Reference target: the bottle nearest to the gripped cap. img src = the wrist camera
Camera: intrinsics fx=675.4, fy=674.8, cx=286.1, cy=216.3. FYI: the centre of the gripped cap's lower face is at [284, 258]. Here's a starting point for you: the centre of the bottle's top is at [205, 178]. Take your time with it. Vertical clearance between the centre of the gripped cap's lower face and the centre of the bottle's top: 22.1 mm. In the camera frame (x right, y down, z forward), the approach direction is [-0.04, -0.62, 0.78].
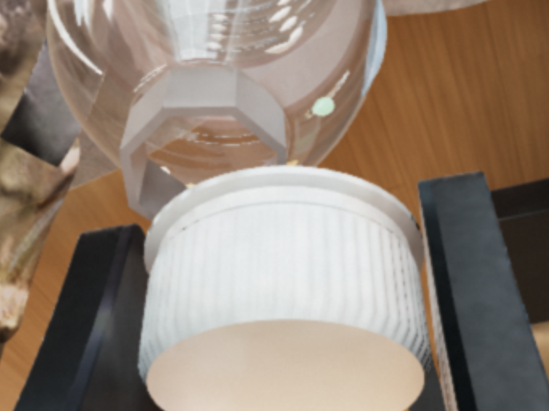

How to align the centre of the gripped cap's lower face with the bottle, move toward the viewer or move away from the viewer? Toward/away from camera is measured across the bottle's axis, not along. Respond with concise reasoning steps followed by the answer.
Leading end at [284, 258], bottle at [205, 178]
Gap along the axis ≈ 22.1 mm
Pushed straight on, it lands at [278, 149]
Its miss has a component of 30.3 px toward the viewer
Scale that way ≈ 5.97 px/mm
Offset = 30.3 / 5.97 = 5.1 mm
Answer: Away
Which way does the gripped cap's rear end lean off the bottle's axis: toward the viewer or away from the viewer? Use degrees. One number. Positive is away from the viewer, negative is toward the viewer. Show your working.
If it were straight, the gripped cap would be seen about 42° from end-on
It's seen about 54° from end-on
Its rear end leans 54 - 42 = 12° away from the viewer, so its leading end points toward the viewer
Answer: +12
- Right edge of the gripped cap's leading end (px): [419, 262]
